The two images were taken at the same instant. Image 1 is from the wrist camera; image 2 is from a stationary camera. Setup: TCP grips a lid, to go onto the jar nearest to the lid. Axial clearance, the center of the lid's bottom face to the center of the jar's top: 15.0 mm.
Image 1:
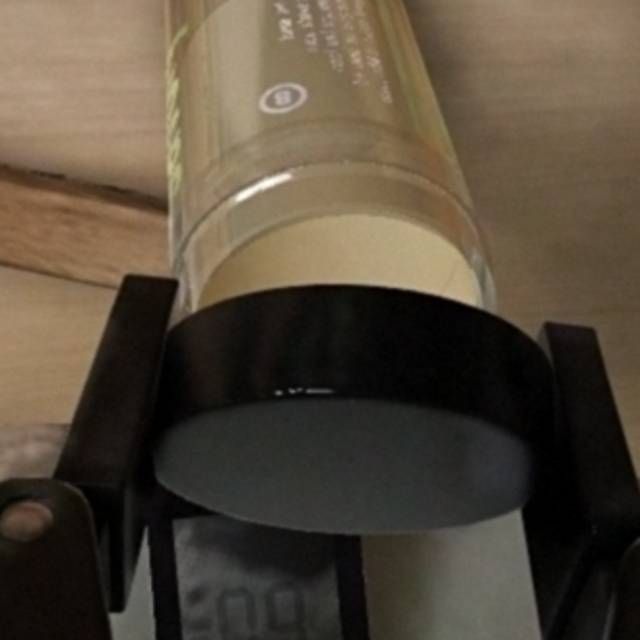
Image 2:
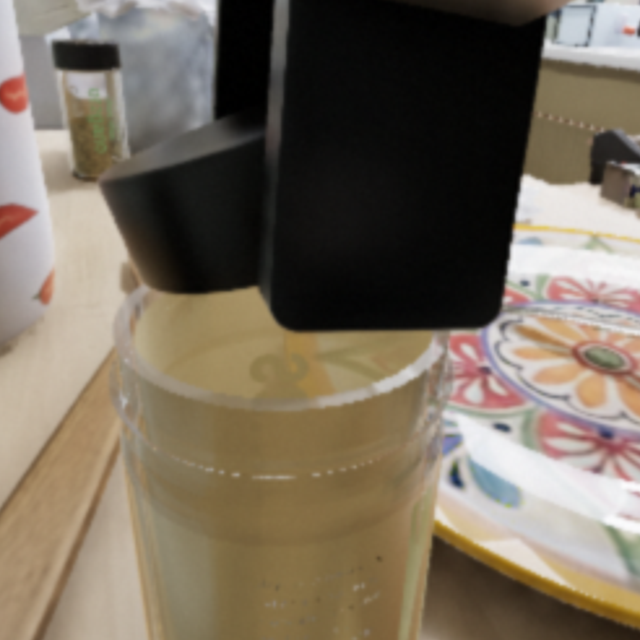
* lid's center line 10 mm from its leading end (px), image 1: [350, 454]
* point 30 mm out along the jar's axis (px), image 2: [286, 84]
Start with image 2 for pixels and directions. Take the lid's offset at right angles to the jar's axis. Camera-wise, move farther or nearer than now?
Nearer
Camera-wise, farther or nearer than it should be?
Farther
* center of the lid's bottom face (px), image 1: [354, 380]
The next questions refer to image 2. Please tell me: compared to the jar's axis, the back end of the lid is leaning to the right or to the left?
left
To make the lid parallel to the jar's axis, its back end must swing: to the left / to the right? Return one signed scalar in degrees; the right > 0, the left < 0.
+20
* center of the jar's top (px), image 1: [340, 329]
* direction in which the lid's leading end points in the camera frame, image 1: [0.03, -0.88, 0.47]
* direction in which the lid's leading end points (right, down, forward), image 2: [0.31, 0.89, 0.35]
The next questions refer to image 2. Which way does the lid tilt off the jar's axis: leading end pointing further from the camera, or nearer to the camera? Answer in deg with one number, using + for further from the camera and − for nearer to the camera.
-3
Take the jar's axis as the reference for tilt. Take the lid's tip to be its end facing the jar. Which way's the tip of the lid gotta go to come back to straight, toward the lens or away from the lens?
Away
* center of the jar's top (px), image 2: [286, 308]
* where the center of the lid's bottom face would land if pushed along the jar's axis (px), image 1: [339, 301]
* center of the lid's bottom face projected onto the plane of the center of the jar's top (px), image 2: [322, 302]
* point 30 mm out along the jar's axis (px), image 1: [371, 501]
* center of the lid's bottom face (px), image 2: [325, 201]
